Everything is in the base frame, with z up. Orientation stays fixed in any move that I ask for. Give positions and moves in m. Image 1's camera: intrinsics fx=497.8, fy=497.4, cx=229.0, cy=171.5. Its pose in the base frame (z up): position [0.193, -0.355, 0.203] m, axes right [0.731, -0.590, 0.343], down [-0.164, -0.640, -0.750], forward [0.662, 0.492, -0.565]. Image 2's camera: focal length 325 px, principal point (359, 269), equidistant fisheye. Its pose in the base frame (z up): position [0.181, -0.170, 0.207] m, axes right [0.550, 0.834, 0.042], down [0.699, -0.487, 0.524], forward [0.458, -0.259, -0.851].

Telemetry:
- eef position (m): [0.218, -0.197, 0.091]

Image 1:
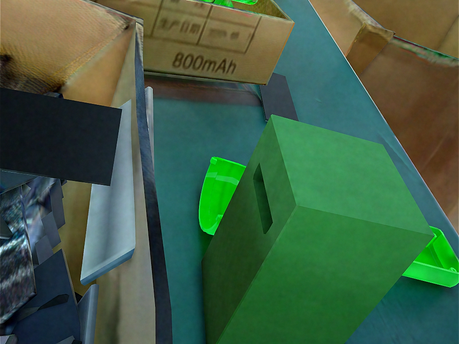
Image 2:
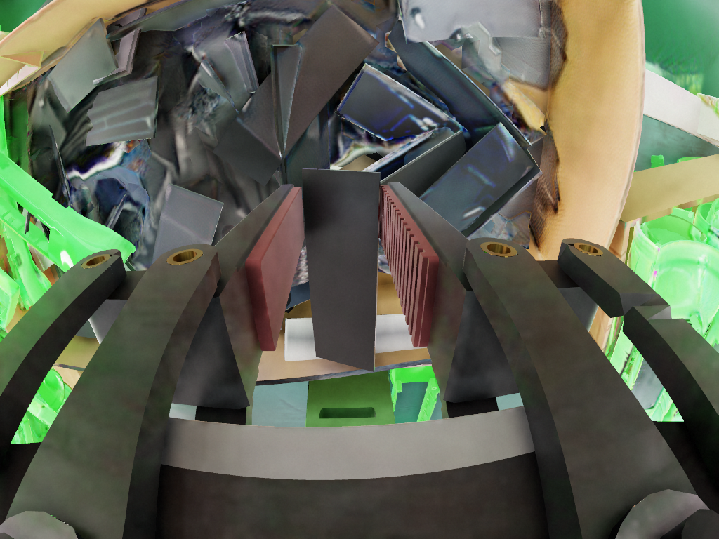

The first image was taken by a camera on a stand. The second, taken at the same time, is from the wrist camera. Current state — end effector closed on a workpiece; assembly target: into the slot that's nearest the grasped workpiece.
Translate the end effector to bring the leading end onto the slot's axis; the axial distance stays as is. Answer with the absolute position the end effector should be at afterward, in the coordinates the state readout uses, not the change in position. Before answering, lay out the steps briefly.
Now at [0.218, -0.197, 0.091]
Move by [0.000, 0.000, -0.008]
x: 0.218 + 0.000 = 0.218
y: -0.197 + 0.000 = -0.197
z: 0.091 - 0.008 = 0.083
=> [0.218, -0.197, 0.083]
